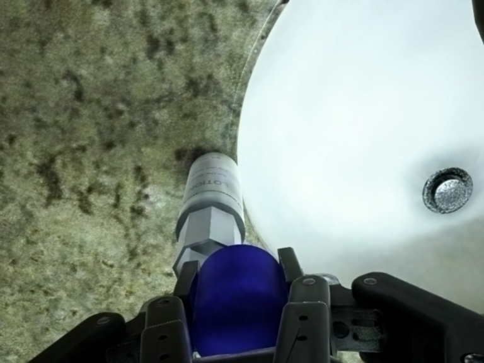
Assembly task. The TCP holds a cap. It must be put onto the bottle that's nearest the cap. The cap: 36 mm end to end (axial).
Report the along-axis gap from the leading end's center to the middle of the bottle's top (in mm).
7.7
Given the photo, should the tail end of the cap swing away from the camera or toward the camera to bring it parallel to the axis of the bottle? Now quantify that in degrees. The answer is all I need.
1.2 degrees away
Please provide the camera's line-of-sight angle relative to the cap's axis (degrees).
33.6
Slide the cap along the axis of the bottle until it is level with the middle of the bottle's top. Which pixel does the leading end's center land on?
(240, 272)
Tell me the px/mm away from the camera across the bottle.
2.0
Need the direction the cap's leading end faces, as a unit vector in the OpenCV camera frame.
[-0.02, -0.34, 0.94]
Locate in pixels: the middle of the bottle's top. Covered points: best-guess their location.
(208, 269)
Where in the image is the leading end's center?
(240, 282)
